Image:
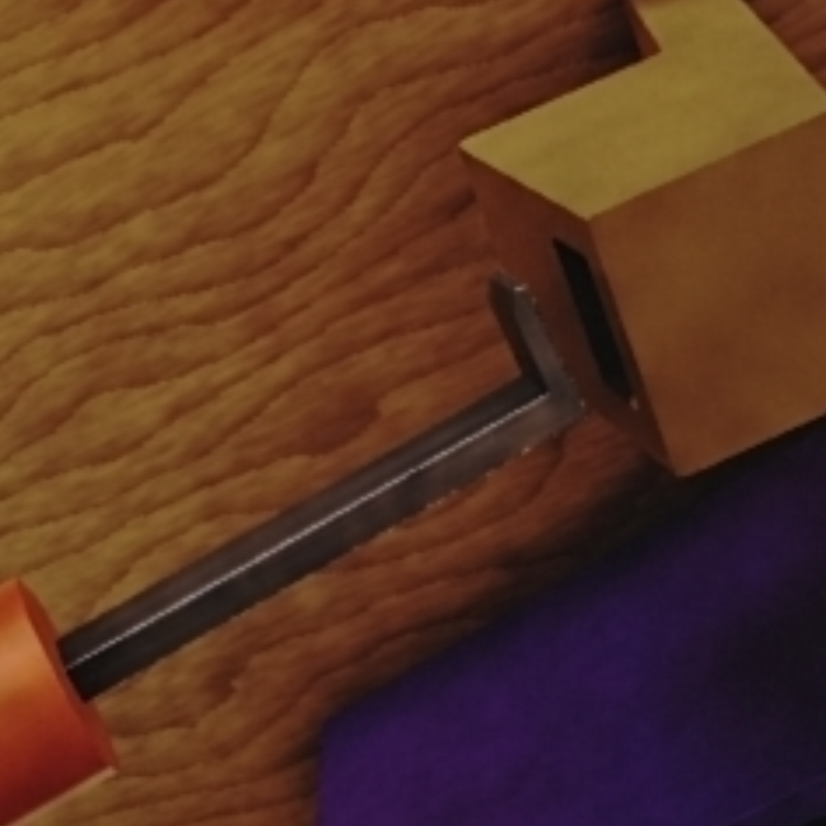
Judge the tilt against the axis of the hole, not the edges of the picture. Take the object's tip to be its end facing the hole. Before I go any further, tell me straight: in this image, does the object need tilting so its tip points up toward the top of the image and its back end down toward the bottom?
No
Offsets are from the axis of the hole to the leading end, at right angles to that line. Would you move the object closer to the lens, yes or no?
No
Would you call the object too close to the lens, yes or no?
Yes
